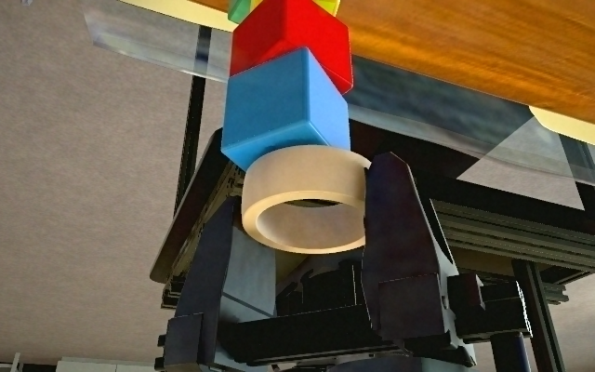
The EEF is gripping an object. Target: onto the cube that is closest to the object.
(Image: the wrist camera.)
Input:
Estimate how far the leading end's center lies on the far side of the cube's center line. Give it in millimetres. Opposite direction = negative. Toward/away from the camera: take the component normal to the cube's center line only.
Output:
5.9
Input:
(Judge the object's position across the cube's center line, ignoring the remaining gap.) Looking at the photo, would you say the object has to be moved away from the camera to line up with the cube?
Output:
No
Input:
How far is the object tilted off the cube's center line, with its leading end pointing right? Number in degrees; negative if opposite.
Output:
1
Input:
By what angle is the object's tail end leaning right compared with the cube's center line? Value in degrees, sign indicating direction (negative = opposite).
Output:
-1
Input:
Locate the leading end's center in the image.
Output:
[312, 182]
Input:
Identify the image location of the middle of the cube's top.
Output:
[288, 164]
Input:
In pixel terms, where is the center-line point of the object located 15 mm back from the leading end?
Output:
[313, 226]
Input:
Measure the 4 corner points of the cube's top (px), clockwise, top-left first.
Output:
[218, 152], [307, 121], [354, 175], [273, 198]
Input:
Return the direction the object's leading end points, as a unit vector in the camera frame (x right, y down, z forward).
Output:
[0.01, -0.86, 0.51]
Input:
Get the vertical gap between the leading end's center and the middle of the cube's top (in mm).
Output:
2.7 mm
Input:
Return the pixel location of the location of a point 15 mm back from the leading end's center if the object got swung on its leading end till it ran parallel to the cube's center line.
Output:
[313, 226]
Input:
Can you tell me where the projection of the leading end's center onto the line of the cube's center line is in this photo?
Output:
[288, 172]
